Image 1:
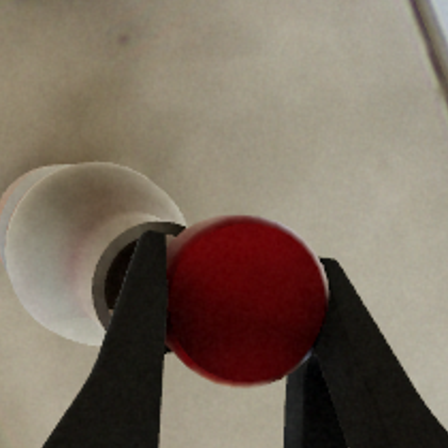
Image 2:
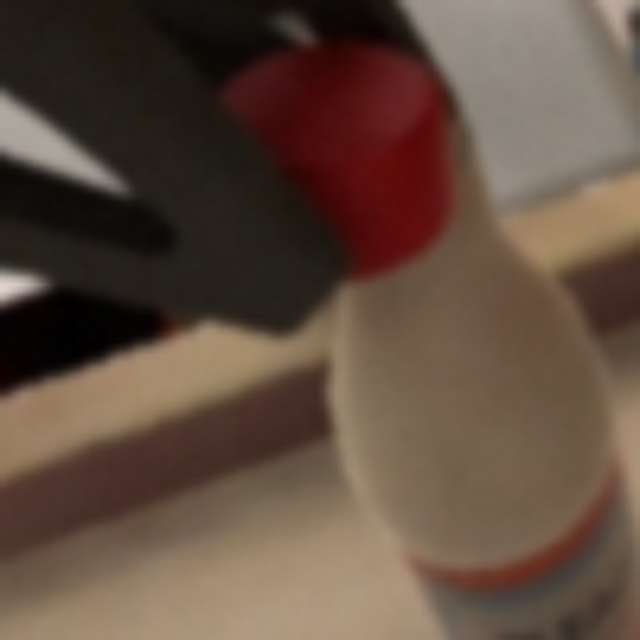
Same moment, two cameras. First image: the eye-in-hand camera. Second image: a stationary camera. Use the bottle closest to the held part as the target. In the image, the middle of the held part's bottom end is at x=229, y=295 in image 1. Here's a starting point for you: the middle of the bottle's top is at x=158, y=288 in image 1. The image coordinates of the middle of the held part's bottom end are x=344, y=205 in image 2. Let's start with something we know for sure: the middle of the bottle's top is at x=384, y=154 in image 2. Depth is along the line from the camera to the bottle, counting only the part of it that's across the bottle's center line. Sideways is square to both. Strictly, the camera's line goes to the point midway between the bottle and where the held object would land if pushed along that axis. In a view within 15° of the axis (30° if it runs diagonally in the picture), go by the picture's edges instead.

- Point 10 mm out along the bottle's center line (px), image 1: x=175, y=298
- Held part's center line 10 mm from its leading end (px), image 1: x=242, y=300
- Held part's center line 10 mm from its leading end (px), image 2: x=329, y=133
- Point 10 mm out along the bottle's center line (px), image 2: x=362, y=94
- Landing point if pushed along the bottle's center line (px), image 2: x=351, y=224
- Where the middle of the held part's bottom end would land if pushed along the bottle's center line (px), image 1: x=223, y=292

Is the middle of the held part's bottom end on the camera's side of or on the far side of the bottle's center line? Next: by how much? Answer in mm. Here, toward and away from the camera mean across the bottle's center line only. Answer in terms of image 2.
Camera's side, 8.7 mm

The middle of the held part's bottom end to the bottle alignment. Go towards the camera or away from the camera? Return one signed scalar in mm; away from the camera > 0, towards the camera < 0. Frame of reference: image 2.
8.7

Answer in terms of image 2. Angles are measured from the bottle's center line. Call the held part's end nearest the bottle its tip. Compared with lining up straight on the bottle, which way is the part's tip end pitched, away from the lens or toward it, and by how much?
Toward the lens, 6°

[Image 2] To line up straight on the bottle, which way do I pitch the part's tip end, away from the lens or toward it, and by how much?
Away from the lens, 6°

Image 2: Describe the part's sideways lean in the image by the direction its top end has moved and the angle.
Right, 8°

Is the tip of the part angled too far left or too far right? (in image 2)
Too far left
